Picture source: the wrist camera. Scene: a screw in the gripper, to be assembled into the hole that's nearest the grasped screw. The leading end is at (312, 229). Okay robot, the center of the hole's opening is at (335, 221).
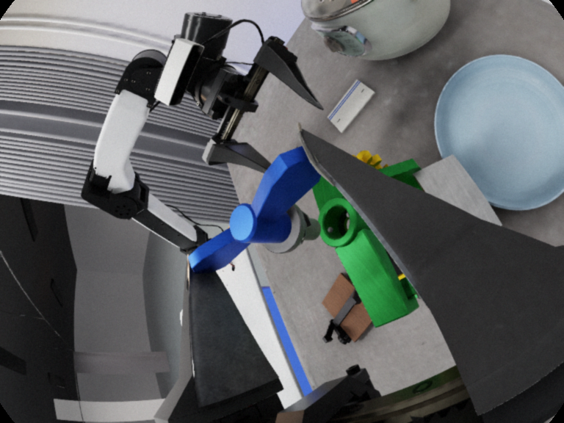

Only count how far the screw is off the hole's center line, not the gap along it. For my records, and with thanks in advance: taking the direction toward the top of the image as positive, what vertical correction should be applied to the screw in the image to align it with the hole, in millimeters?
+5.7 mm
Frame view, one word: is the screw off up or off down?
down
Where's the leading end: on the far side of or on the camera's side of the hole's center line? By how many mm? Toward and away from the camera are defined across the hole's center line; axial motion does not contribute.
far side, 1.5 mm
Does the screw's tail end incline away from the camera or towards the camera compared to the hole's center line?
towards
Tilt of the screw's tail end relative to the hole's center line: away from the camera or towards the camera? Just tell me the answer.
towards
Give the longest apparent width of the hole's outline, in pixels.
34 px
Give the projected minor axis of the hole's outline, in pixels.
26 px
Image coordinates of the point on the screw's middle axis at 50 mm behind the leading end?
(245, 223)
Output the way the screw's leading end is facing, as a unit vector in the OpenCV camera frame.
[0.61, 0.11, 0.78]
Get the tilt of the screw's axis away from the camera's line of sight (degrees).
30°
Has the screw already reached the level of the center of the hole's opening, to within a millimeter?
no
